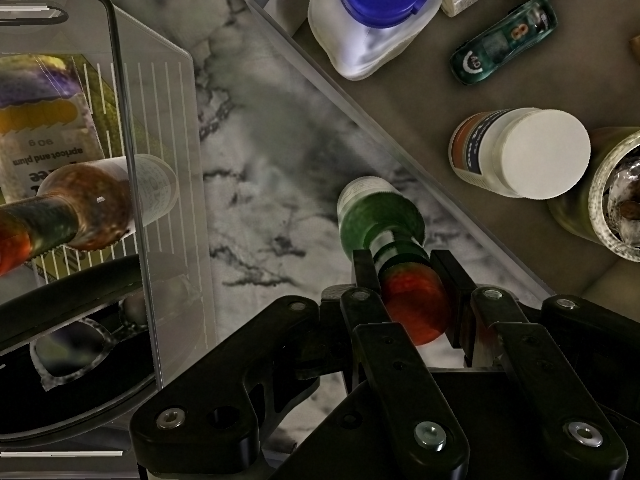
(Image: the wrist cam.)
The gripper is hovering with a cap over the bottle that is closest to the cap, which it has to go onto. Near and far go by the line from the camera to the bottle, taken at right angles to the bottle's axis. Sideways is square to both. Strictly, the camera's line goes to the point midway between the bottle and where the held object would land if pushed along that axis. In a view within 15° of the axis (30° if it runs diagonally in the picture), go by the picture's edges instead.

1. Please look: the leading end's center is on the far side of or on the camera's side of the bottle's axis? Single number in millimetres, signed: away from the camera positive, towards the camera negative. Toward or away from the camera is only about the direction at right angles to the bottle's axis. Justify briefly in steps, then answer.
Leading end at (406, 292), bottle at (406, 281)
Gap along the axis ≈ 9.4 mm
Pushed straight on, it lands at (402, 283)
Its miss has a component of 0.2 px away from the camera
Scale that way ≈ 2.45 px/mm
Offset = 0.2 / 2.45 = 0.1 mm
So: +0.1
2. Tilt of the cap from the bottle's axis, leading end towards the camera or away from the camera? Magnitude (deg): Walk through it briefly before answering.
Leading end at (406, 292)
10 mm back along its center line: (411, 309)
If it were straight, that would be at (411, 302)
The difference has a component of 6.5 px away from the camera
At about 2.72 px/mm, that's 6.5 / 2.72 = 2.4 mm
Its back end leans asin(2.4 / 10) = 14° that way, so its leading end points towards the camera
So: 14° towards
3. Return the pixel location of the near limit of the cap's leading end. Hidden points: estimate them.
(392, 265)
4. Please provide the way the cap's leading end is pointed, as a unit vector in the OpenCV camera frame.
[-0.01, -0.48, 0.88]
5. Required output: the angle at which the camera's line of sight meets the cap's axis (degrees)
37
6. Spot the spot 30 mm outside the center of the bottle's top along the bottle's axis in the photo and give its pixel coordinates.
(422, 313)
